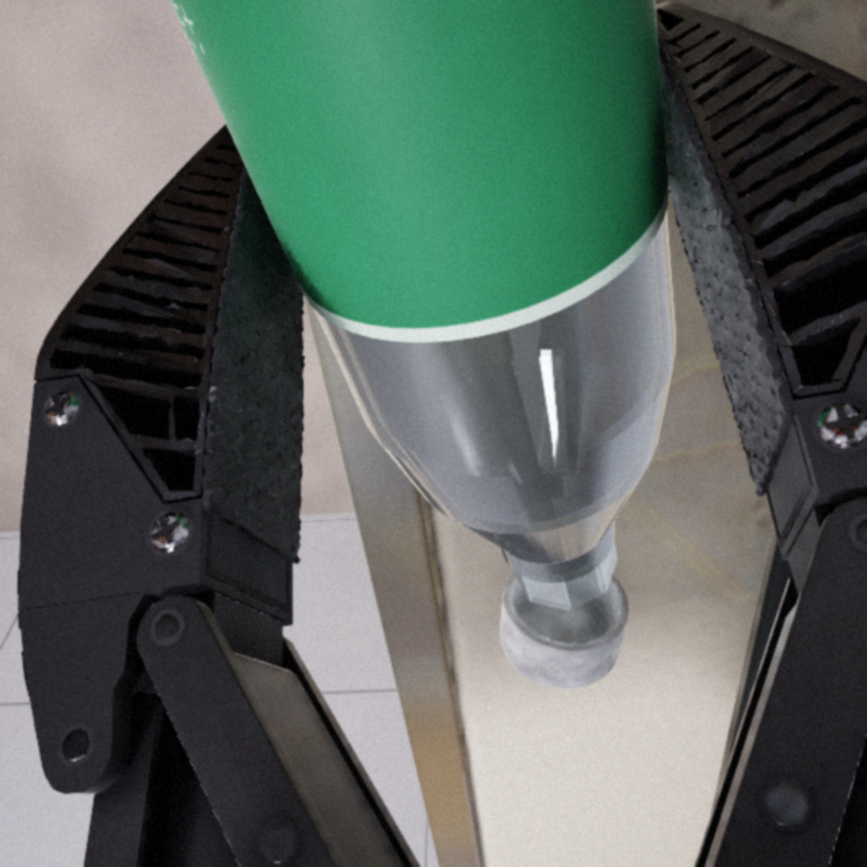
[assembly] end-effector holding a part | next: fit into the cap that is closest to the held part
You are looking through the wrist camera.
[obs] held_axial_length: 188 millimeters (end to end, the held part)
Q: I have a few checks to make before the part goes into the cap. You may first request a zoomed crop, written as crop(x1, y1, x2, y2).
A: crop(377, 260, 867, 750)
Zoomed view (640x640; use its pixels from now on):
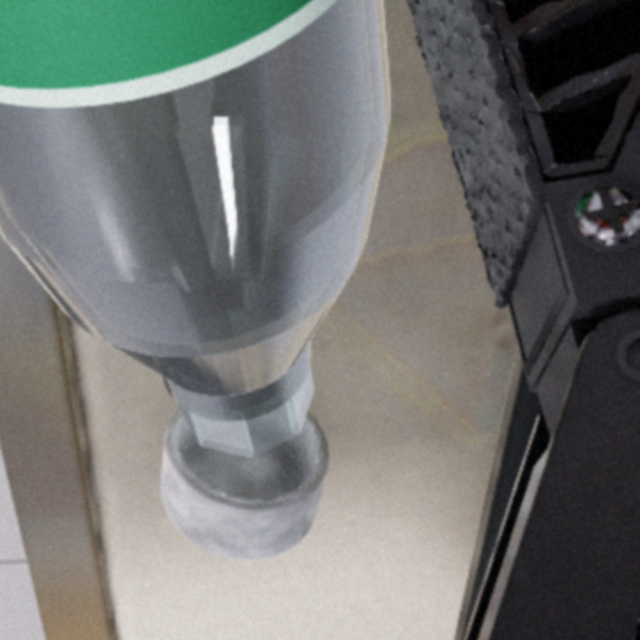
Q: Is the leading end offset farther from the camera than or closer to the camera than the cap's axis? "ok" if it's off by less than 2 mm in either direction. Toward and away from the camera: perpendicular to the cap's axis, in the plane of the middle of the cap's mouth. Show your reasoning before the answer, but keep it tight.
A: Leading end at (245,399), cap at (247,441)
Gap along the axis ≈ 6.9 mm
Pushed straight in, it lands at (241,424)
Its miss has a component of 15.0 px farther from the camera
Scale that way ≈ 4.35 px/mm
Offset = 15.0 / 4.35 = 3.4 mm
So: Farther
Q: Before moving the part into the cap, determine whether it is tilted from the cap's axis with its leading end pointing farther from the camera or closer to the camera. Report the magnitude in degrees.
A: 9° farther
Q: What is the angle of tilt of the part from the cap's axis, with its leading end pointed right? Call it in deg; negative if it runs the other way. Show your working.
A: Leading end at (245,399)
50 mm back along its center line: (194,200)
If it were straight, that would be at (282,170)
The difference has a component of 80.6 px left
At about 6.98 px/mm, that's 80.6 / 6.98 = 11.5 mm
Its back end leans asin(11.5 / 50) = 13° that way, so its leading end points right
So: +13
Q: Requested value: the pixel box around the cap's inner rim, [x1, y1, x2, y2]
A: [177, 388, 318, 499]
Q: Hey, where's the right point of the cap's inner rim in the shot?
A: (319,455)
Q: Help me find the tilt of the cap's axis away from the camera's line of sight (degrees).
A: 40
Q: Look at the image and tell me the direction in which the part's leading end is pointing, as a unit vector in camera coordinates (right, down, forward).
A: [0.25, 0.68, 0.69]
